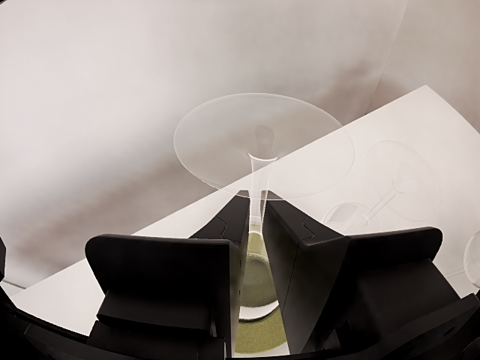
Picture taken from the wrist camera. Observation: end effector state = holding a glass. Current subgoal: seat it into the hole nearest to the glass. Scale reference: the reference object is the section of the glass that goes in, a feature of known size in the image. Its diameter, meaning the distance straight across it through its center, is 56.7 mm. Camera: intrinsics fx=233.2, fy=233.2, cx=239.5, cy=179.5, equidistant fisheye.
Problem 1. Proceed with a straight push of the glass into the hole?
Not yet. Tilt the glass's back end 13° down in the image, pivoting on its leading end. Then slide it straight in.

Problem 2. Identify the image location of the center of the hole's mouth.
(247, 287)

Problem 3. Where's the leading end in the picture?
(247, 285)

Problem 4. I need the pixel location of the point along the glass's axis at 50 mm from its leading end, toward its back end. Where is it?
(250, 255)

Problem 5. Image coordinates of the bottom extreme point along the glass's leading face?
(248, 320)

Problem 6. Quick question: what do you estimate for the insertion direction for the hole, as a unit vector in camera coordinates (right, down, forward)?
[0.02, 0.54, 0.84]

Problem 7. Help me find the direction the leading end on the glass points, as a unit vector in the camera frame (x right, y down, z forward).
[-0.01, 0.72, 0.70]

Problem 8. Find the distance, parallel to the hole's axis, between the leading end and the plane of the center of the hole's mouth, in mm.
Unclear from nearly end-on: roughly 0 to 20 mm. A look from the side would help.

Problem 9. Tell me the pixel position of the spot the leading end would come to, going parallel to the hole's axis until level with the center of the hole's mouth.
(247, 287)

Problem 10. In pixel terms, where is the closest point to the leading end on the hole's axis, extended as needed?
(247, 284)

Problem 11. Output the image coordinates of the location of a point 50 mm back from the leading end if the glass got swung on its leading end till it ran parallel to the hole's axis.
(248, 275)

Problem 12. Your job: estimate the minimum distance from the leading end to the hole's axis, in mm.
1 mm

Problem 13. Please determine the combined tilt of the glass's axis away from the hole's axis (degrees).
13°
